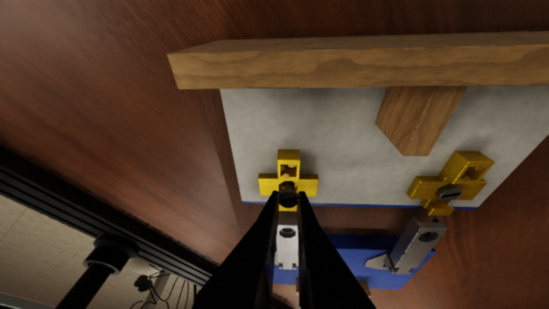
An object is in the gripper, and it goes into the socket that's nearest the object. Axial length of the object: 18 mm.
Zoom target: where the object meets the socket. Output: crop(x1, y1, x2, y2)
crop(230, 150, 330, 250)
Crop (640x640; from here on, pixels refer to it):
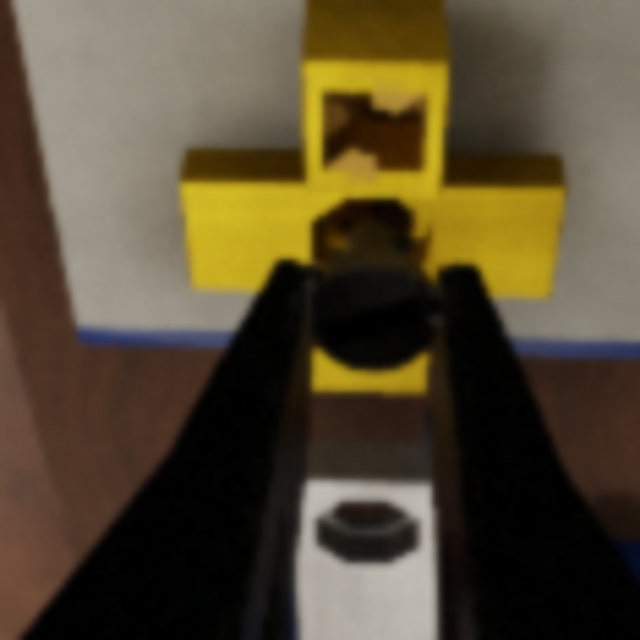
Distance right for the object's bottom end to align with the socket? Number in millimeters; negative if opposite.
0
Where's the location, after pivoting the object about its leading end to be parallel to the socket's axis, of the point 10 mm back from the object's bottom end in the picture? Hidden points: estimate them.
[370, 294]
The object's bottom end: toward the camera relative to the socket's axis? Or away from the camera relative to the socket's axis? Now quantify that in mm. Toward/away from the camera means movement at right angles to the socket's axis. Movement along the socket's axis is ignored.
2 mm toward
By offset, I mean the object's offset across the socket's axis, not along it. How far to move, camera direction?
2 mm away from the camera.
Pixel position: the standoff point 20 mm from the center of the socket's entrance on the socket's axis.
[371, 370]
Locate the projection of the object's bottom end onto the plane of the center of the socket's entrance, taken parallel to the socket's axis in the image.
[370, 231]
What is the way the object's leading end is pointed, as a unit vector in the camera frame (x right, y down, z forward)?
[0.05, -0.37, 0.93]
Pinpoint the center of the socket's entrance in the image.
[370, 241]
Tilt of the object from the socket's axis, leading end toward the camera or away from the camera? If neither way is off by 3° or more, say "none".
away
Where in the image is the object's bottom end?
[370, 233]
